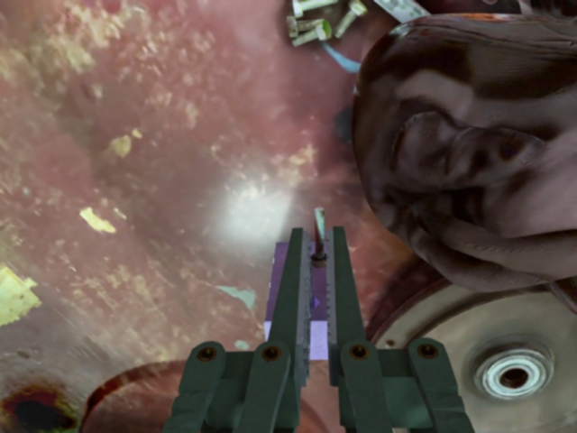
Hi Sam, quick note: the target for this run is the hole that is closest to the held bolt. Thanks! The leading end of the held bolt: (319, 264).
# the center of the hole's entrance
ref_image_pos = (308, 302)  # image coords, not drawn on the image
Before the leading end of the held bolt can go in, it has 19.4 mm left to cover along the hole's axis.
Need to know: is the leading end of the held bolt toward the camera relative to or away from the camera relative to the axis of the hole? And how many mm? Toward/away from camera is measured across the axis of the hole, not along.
Away, 2.3 mm
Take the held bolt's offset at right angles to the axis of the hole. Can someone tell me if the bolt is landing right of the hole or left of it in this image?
It's landing right of it.
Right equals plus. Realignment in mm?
-5.6 mm
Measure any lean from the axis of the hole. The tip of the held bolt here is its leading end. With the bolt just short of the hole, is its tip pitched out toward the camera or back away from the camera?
Out toward the camera
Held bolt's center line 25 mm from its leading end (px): (317, 213)
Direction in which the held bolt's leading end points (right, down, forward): [0.06, 0.91, 0.40]
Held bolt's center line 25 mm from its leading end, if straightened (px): (318, 214)
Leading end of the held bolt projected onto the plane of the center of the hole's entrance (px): (320, 299)
